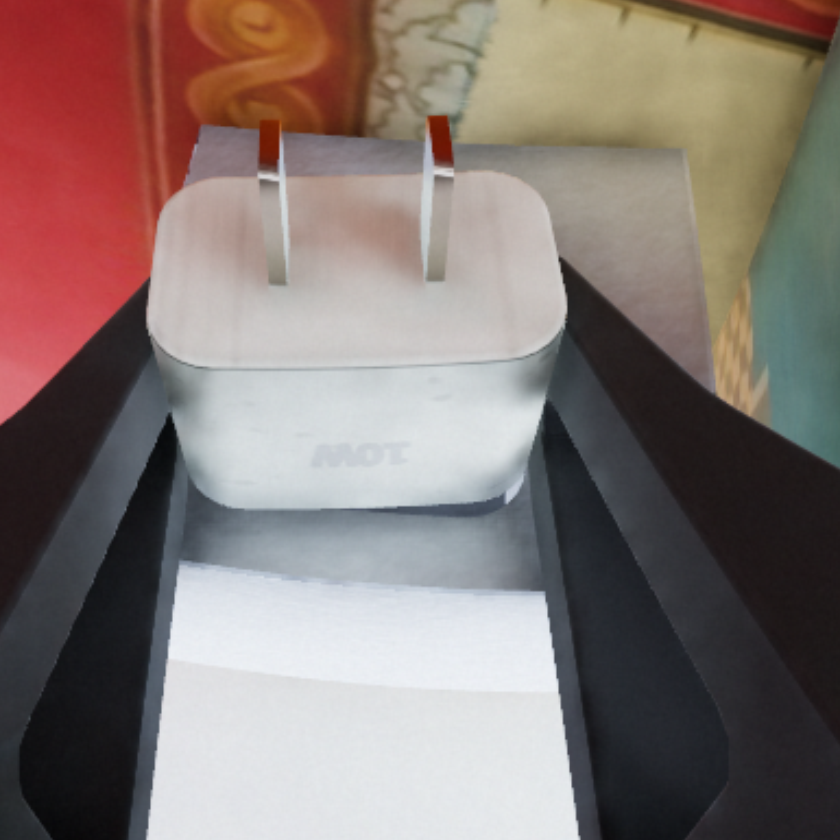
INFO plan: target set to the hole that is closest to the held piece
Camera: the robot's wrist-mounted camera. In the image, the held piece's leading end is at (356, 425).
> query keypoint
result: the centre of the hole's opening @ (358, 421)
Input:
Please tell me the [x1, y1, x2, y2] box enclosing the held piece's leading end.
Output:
[188, 341, 525, 513]
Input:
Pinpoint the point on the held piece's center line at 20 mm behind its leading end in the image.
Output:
(355, 327)
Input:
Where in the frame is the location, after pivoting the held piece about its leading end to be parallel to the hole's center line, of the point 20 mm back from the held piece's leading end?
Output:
(350, 332)
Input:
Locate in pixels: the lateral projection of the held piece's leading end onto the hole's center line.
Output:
(358, 413)
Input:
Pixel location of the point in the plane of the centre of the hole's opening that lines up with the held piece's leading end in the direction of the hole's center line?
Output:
(356, 433)
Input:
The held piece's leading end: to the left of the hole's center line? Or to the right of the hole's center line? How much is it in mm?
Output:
left, 0.2 mm
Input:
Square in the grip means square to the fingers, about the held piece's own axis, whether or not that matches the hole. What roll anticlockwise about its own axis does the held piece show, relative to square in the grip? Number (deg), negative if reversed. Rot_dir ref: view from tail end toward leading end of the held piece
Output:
1.4
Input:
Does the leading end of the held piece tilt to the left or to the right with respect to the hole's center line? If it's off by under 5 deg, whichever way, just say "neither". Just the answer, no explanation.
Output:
neither
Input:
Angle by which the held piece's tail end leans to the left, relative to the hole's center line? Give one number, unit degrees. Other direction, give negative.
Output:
-1.4
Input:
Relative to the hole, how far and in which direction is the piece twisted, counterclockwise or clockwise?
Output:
It's twisted 8.1° counterclockwise.
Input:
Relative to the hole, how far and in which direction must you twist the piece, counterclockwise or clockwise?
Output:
Twist it 8.1° clockwise.
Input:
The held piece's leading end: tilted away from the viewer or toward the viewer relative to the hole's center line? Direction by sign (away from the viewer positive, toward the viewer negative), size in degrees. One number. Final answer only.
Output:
-1.4
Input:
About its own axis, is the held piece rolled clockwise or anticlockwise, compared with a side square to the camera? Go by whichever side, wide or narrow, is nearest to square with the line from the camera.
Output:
anticlockwise
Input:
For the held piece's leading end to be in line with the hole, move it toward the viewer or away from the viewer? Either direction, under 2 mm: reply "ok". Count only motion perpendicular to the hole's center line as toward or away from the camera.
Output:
ok
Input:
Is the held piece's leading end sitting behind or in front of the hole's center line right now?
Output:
in front
